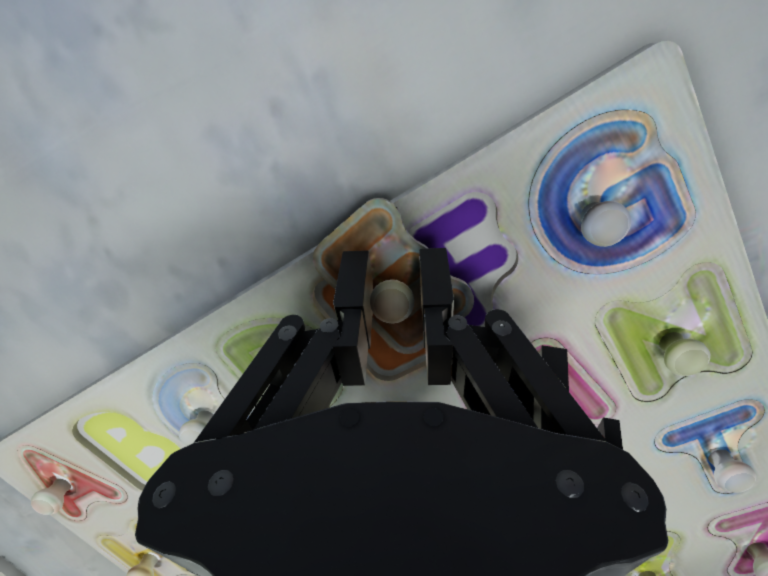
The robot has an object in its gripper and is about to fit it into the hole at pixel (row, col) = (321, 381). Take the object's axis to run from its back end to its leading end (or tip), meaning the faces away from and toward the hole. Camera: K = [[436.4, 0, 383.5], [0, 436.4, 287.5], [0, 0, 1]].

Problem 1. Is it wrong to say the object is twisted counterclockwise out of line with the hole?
No
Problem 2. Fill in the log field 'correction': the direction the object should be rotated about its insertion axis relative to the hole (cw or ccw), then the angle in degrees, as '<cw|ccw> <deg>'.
cw 8
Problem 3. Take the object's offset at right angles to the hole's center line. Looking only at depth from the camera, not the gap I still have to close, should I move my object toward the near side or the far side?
Toward the far side.
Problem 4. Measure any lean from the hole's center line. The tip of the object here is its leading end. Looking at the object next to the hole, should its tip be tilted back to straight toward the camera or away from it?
Its tip should be tilted back toward the camera.
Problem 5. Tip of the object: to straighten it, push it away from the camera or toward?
Toward
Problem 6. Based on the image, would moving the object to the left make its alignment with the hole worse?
No
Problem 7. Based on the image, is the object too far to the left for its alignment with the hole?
No
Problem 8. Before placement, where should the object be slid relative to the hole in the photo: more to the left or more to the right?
It should be slid more to the left.
